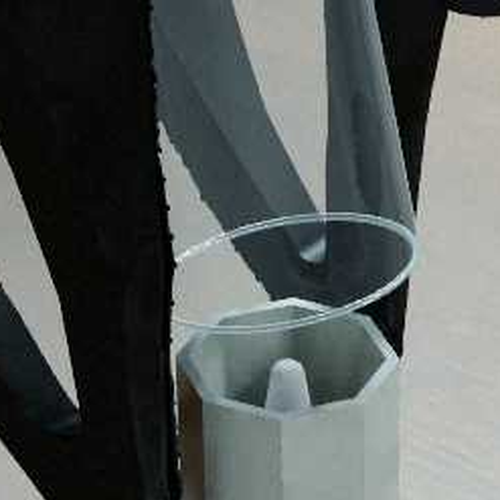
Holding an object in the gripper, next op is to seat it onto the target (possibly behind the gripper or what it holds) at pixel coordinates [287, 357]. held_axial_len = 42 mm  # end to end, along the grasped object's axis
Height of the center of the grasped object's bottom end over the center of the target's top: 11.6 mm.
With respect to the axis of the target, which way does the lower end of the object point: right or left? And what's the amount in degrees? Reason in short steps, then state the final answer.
Lower end at x=284, y=274
30 mm back along its center line: x=235, y=23
If it were straight, that would be at x=281, y=36
The difference has a component of 46.2 px left
At about 9.26 px/mm, that's 46.2 / 9.26 = 5.0 mm
Its tail end leans asin(5.0 / 30) = 10° that way, so its lower end points right
=> 10° right
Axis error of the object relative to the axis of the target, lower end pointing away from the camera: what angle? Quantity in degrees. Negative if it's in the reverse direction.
-9
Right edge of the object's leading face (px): x=420, y=251
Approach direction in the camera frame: [0.01, 0.82, 0.58]
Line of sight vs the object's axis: 67°
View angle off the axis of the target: 57°
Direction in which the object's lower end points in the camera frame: [0.18, 0.88, 0.44]
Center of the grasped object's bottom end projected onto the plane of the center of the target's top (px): x=286, y=360
